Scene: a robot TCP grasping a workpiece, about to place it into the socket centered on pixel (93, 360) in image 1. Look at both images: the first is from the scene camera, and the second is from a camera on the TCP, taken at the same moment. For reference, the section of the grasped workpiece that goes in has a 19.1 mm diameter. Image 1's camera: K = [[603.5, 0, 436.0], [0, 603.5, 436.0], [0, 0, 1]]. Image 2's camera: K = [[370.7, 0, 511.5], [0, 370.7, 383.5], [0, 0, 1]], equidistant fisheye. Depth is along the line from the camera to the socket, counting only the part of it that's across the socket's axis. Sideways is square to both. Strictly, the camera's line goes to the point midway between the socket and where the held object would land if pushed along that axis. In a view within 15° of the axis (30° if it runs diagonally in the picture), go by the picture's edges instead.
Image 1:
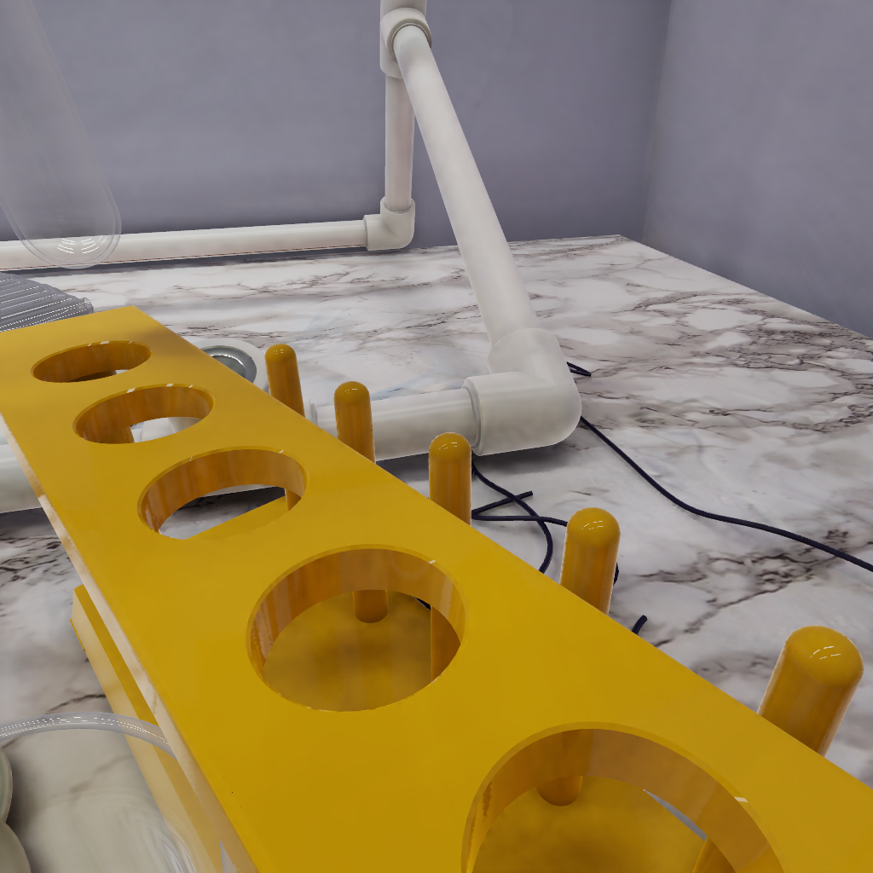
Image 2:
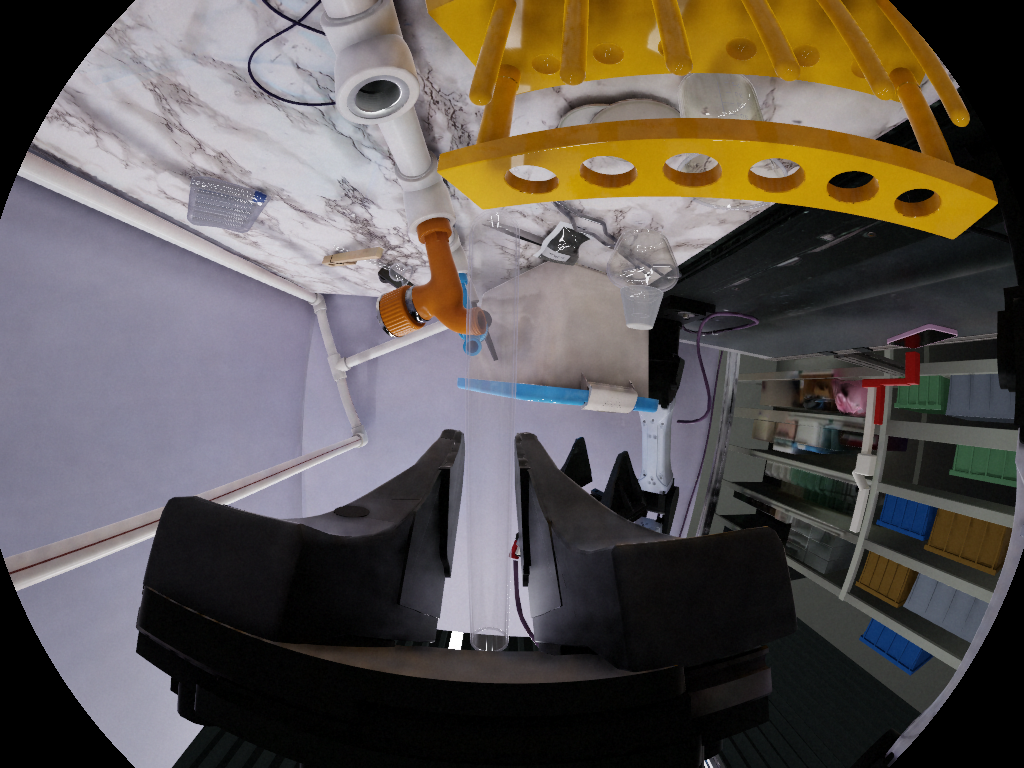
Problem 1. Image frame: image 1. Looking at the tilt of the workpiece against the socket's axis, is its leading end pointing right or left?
Right
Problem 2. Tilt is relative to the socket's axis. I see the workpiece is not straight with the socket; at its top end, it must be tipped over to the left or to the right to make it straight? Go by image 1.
It must be tipped to the right.
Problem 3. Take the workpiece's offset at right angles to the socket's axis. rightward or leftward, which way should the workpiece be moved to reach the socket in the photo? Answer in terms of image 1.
leftward
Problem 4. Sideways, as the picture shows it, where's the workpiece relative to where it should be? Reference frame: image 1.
Too far right
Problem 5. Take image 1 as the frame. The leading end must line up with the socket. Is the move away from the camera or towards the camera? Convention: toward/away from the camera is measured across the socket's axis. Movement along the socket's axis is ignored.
Towards
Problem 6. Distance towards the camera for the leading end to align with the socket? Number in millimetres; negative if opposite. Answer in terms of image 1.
11.7
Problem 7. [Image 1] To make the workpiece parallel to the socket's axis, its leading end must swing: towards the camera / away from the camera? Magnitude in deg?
Towards, 3.1°
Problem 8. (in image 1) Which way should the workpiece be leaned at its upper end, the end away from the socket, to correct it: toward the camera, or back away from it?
Back away from it
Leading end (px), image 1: (89, 265)
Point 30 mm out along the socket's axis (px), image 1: (45, 208)
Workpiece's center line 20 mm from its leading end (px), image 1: (42, 165)
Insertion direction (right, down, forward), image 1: [0.01, 0.87, 0.49]
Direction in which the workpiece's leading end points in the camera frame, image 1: [0.11, 0.80, 0.59]
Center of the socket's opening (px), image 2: (531, 180)
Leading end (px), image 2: (495, 210)
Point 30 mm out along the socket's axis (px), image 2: (523, 245)
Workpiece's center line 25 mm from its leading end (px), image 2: (493, 271)
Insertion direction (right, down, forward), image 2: [0.12, -0.99, 0.01]
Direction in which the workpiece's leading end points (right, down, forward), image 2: [0.03, -0.99, -0.12]
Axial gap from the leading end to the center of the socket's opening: 16.6 mm
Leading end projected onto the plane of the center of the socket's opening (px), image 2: (501, 176)
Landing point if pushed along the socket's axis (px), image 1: (110, 339)
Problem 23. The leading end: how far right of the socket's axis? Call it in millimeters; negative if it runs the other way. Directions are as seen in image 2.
-12.5
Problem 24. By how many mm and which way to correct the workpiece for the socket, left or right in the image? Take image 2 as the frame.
12.5 mm right
